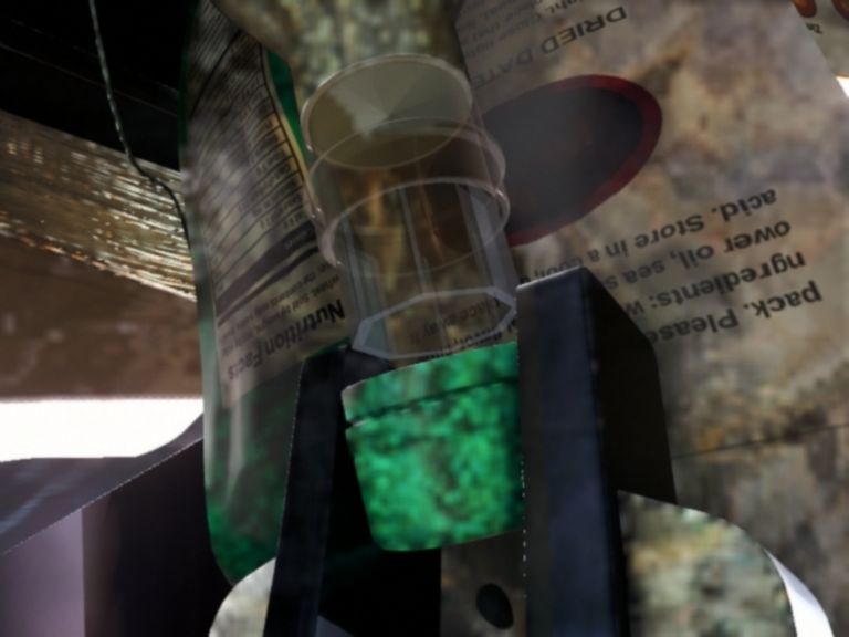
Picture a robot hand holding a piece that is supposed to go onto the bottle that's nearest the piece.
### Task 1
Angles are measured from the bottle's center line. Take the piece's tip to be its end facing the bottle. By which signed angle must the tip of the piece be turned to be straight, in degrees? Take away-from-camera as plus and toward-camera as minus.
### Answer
+12°
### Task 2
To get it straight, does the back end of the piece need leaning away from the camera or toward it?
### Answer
Toward the camera
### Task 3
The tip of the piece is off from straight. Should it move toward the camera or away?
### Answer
away
